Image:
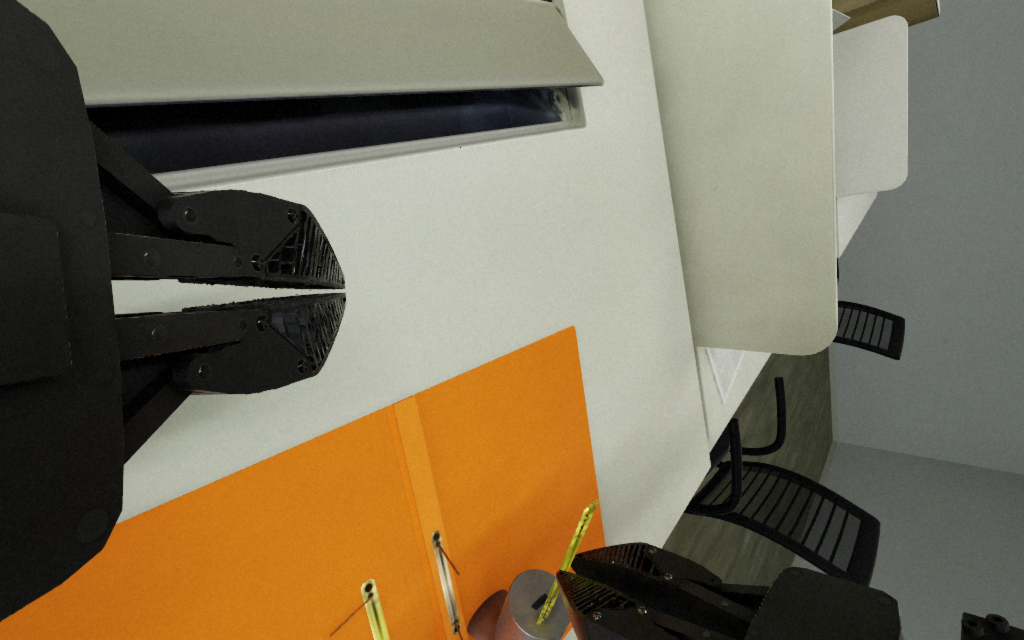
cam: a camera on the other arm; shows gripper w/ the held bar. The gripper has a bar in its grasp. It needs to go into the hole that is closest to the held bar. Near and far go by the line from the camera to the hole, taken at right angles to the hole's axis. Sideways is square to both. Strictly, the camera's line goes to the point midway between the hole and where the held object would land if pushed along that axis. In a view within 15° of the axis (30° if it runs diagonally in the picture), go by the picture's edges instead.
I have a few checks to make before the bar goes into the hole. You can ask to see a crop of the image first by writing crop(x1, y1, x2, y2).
crop(480, 540, 580, 640)
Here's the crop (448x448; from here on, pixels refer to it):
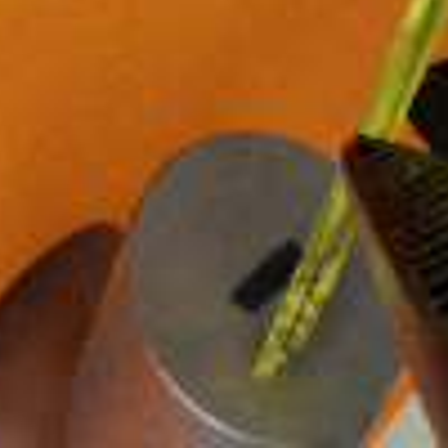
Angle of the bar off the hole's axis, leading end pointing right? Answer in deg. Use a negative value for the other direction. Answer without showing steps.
1
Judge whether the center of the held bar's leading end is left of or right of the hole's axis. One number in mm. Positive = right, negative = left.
7.3
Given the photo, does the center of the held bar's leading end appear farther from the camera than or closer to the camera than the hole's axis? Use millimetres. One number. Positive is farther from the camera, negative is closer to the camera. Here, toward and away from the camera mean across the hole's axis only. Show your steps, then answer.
Leading end at (282, 357), hole at (269, 277)
Gap along the axis ≈ 0.6 mm
Pushed straight in, it lands at (281, 359)
Its miss has a component of 62.0 px closer to the camera
Scale that way ≈ 5.78 px/mm
Offset = 62.0 / 5.78 = 10.7 mm
Final answer: -10.7
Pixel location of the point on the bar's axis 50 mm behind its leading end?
(352, 193)
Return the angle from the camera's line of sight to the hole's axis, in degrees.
30°
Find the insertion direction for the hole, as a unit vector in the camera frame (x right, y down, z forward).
[-0.20, 0.84, 0.50]
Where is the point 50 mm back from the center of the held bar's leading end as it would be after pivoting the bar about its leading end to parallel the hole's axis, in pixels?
(355, 201)
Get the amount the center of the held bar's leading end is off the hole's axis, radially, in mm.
13.0 mm
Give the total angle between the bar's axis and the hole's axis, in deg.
1°
